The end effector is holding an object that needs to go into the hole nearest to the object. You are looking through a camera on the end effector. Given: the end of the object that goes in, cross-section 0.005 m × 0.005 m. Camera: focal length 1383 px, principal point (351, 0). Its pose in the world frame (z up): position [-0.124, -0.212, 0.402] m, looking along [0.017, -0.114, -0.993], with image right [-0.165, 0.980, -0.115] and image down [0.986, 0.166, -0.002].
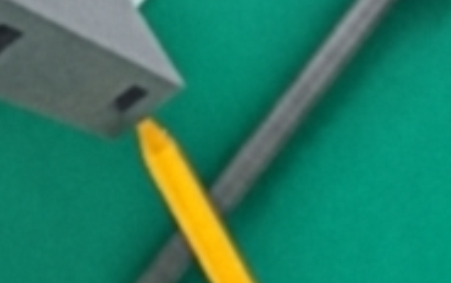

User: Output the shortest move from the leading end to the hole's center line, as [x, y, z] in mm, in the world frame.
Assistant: [0.3, -0.3, 0.0]

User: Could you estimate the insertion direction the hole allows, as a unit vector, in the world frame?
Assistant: [-0.65, -0.69, -0.33]

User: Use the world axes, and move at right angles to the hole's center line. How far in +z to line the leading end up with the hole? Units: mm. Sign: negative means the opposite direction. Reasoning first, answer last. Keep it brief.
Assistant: Move right ≈ -0.5 mm, along [-0.64, 0.72, -0.27]
Move away from the camera ≈ 0.1 mm, along [0.42, 0.04, -0.91]
z: -0.5 × -0.27 + 0.1 × -0.91 = 0.0 mm
Answer: 0.0

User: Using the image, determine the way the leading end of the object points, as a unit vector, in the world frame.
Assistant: [-0.70, -0.67, -0.24]

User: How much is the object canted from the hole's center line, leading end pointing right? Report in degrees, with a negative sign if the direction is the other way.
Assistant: 2

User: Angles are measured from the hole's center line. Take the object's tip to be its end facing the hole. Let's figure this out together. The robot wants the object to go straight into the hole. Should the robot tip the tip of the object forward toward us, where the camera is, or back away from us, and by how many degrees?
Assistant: Back away from us, 6 degrees.

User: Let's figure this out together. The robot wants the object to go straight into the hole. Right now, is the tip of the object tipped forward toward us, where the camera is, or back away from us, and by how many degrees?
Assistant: Forward toward us, 6 degrees.

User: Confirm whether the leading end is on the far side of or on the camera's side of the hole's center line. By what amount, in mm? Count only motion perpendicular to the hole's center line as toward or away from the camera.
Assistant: Camera's side, 0.1 mm

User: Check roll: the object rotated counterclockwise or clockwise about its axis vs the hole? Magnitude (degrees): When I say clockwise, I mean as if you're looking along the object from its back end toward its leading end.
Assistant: Hard to tell from this view: probably between 12° clockwise and 22° counterclockwise. I'd look again from closer, or from another side.

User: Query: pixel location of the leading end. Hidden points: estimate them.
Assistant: (145, 122)

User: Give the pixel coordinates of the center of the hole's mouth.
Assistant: (127, 99)

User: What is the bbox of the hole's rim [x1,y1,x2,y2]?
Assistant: [104, 84, 150, 114]

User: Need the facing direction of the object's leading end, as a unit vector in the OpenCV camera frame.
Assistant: [-0.51, -0.80, 0.31]

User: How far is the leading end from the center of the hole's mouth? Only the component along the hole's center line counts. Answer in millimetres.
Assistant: 4.7 mm

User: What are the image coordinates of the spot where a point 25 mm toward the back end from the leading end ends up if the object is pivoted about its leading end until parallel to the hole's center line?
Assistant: (227, 259)

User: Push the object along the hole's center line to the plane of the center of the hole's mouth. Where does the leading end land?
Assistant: (130, 97)
